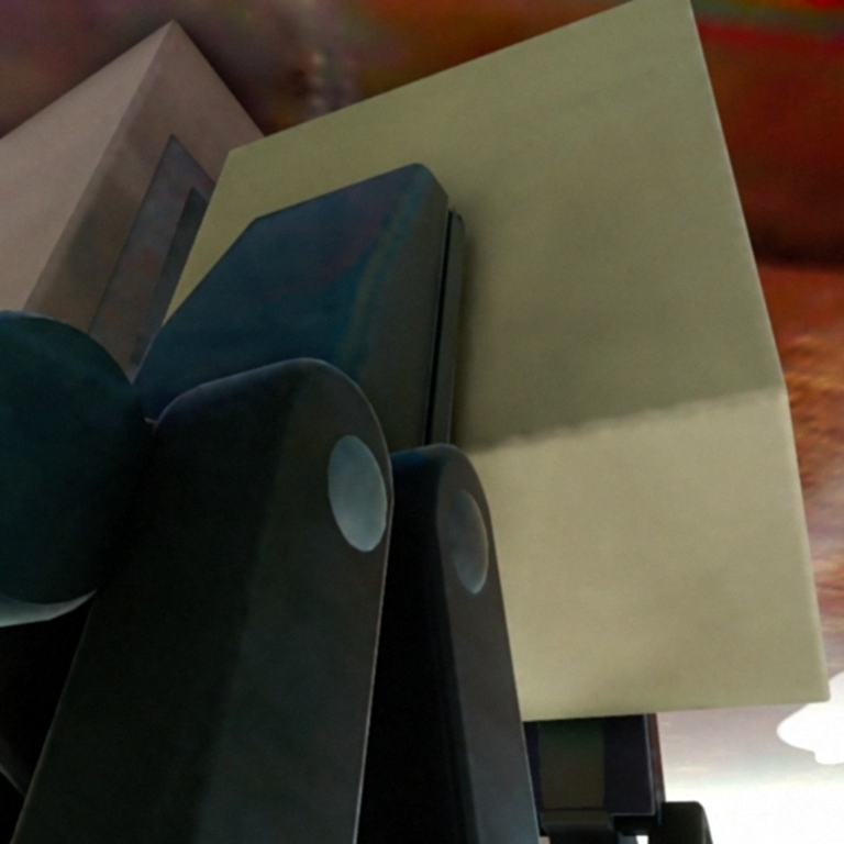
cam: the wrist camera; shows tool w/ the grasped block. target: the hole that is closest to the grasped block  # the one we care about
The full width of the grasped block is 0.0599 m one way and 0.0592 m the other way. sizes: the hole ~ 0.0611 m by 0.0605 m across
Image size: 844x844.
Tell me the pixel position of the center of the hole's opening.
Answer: (285, 429)
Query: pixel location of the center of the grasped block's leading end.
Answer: (301, 447)
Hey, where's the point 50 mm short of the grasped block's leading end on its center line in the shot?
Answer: (666, 372)
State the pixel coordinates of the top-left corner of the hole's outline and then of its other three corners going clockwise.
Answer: (191, 183), (388, 410), (382, 682), (91, 466)
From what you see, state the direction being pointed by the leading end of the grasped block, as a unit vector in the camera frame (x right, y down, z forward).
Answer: [-0.91, 0.19, 0.37]
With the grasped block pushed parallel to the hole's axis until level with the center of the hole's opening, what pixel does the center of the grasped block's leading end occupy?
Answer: (247, 470)
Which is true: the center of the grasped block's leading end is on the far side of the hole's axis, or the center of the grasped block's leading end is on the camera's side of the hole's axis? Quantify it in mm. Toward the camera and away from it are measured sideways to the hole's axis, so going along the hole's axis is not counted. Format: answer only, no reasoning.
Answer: camera's side, 14.8 mm
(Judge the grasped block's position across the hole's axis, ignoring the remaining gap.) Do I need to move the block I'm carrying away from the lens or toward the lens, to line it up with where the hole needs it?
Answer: I need to move it away from the lens.
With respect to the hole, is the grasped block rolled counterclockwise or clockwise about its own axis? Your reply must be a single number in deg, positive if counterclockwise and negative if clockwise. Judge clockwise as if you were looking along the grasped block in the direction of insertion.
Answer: 3
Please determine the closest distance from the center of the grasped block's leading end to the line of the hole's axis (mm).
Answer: 15.1 mm
